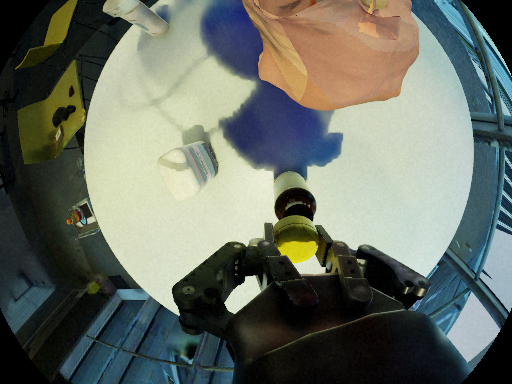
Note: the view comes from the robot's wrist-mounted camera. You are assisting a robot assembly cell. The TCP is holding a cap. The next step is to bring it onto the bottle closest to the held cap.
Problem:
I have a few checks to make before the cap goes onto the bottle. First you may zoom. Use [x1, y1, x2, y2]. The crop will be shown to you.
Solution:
[240, 180, 340, 280]
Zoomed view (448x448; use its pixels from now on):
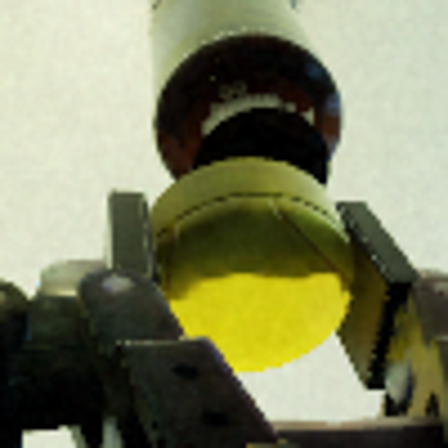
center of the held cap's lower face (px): [239, 243]
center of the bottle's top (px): [262, 171]
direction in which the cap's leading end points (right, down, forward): [0.05, -0.44, 0.90]
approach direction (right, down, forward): [0.07, -0.33, 0.94]
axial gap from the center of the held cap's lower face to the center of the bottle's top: 34 mm
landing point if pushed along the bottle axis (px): [225, 164]

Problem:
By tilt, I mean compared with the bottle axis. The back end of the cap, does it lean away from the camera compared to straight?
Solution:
Yes

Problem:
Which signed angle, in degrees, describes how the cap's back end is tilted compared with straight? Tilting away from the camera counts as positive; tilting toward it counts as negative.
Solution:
+6.8°

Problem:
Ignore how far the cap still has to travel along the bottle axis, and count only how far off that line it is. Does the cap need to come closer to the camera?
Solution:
No.

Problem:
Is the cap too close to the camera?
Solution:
Yes.

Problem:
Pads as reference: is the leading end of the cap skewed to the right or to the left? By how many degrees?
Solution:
0.9° right

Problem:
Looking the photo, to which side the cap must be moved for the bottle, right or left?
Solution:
Right

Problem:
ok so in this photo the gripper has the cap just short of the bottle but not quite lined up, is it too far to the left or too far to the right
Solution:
too far to the left
